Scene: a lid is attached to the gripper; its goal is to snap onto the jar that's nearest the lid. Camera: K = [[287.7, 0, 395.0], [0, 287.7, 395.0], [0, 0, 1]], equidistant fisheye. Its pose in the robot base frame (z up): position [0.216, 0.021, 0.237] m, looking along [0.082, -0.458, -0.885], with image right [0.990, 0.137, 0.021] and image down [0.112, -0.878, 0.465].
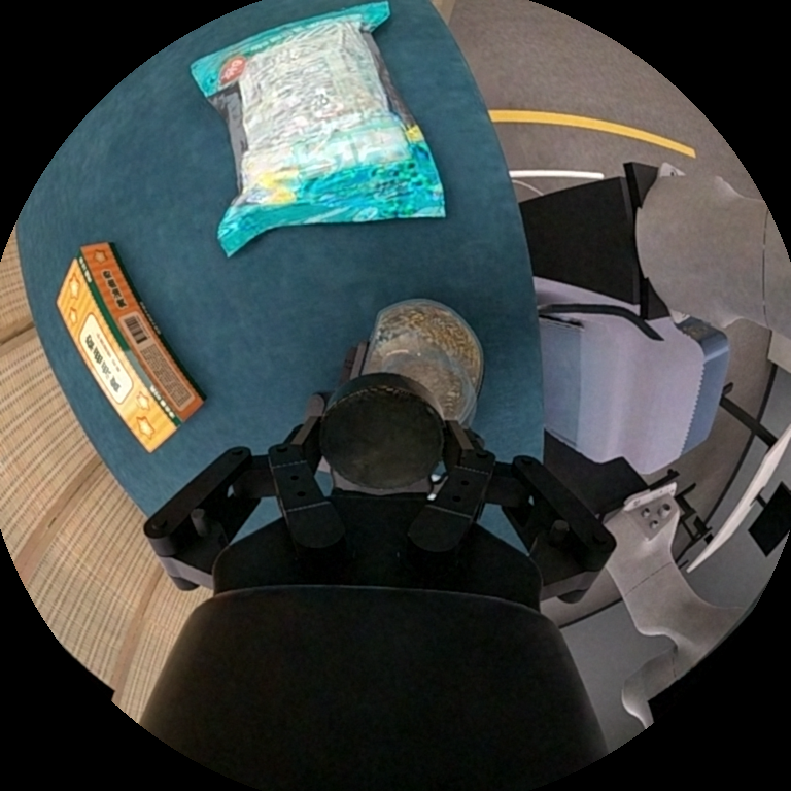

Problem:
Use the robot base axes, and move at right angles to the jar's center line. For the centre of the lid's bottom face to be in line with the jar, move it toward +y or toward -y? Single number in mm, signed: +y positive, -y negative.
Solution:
9.8
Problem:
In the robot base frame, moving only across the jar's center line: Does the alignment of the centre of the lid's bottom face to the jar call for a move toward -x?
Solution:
no
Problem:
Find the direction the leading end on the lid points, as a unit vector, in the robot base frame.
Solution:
[0.01, 0.01, -1.00]
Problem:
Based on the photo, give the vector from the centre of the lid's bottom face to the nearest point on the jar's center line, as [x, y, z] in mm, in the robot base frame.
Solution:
[20.7, 9.8, 0.0]
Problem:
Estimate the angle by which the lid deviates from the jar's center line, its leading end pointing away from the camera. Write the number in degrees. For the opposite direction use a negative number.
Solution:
0
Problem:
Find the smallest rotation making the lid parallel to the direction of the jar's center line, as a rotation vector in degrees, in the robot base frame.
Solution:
[-1, 1, 0]
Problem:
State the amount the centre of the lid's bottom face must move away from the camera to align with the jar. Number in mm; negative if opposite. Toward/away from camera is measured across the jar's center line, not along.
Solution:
-5.0
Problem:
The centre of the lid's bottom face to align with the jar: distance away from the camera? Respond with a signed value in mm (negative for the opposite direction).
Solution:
-5.0
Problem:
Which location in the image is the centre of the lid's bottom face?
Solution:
(383, 426)
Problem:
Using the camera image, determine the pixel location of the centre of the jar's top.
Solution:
(423, 410)
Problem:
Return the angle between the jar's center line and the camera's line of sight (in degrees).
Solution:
31 degrees
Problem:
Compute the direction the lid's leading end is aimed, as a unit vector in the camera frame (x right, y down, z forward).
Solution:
[-0.01, -0.47, 0.88]
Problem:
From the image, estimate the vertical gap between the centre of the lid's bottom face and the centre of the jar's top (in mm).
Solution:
4.8 mm
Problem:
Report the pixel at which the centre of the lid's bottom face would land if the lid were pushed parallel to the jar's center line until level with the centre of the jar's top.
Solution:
(383, 421)
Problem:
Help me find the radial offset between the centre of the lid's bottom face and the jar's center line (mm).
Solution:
22.9 mm
